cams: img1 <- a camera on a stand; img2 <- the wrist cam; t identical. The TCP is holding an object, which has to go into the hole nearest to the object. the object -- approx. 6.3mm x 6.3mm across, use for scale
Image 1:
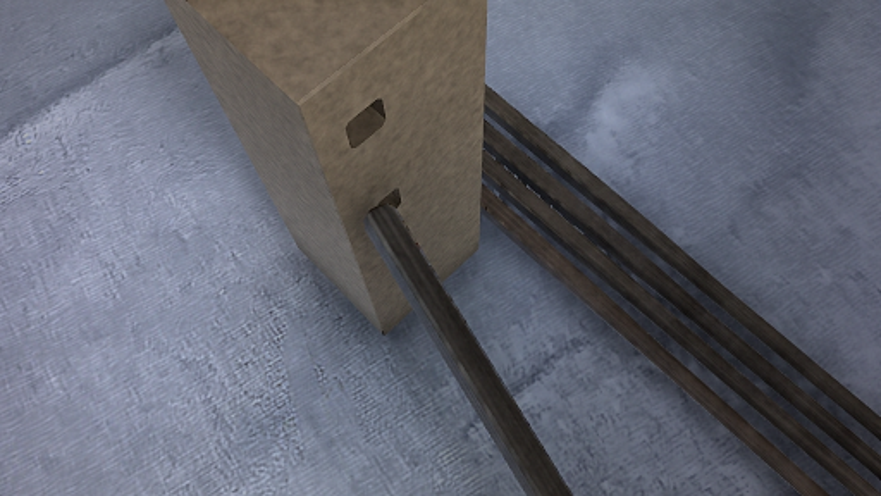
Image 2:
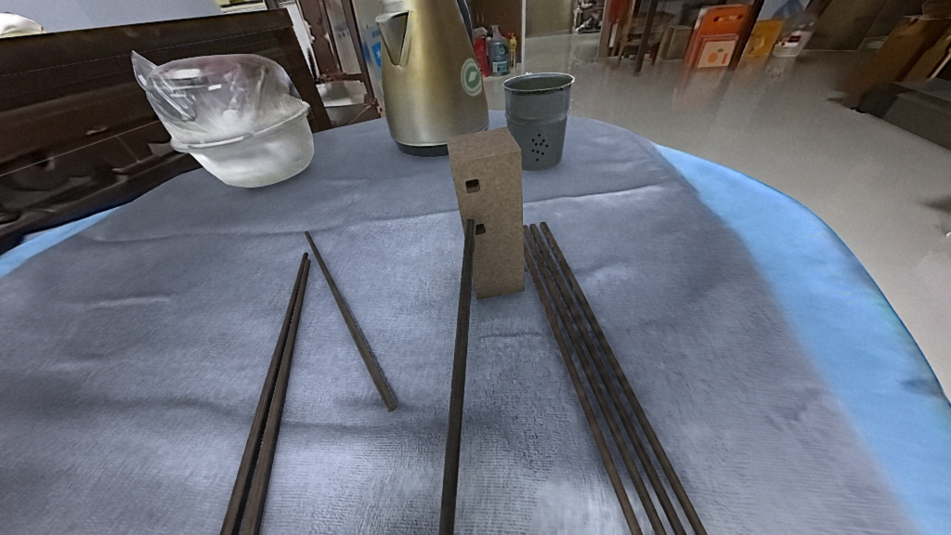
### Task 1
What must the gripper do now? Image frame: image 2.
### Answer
Tilt the object's back end 13° to the right and 11° nearer to the camera, pivoting on its leading end. Turn it 10° anticlockwise, as seen from its back end. Shift the object 3.8 mm to the right and 10.0 mm further from the camera. Then guide it straight in.

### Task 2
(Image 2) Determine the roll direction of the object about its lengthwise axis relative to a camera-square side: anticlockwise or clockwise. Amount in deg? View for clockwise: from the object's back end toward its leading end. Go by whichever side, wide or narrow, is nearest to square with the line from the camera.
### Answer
Hard to tell from this view: somewhere between 17° clockwise and 14° anticlockwise. A closer look or another angle would help.
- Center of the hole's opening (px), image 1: [385, 207]
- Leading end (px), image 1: [374, 209]
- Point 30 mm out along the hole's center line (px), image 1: [487, 303]
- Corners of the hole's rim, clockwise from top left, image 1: [368, 211], [398, 185], [401, 203], [373, 228]
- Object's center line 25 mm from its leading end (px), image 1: [441, 318]
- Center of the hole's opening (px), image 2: [479, 229]
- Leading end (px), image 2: [471, 221]
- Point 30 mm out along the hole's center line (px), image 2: [486, 258]
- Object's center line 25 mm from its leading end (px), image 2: [468, 252]
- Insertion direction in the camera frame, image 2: [-0.13, -0.67, 0.73]
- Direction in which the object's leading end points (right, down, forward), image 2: [0.05, -0.83, 0.56]
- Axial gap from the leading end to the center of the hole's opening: 3.1 mm
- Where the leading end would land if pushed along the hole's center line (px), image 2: [470, 218]
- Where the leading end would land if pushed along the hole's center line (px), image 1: [364, 199]
